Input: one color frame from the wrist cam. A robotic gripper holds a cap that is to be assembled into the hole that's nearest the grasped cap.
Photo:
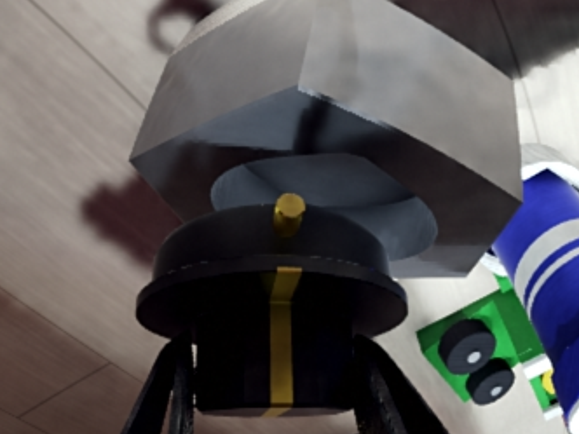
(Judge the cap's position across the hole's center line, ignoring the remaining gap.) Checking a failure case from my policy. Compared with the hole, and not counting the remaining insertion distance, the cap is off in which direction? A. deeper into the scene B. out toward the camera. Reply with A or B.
B
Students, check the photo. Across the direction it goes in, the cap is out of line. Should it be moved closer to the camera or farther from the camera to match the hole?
Farther
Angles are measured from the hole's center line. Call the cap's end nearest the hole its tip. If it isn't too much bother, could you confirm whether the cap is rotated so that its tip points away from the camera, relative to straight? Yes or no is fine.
Yes
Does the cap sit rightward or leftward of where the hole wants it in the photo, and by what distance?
Leftward, 14.0 mm
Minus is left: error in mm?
-14.0 mm
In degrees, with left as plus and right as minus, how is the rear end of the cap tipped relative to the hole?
-12°
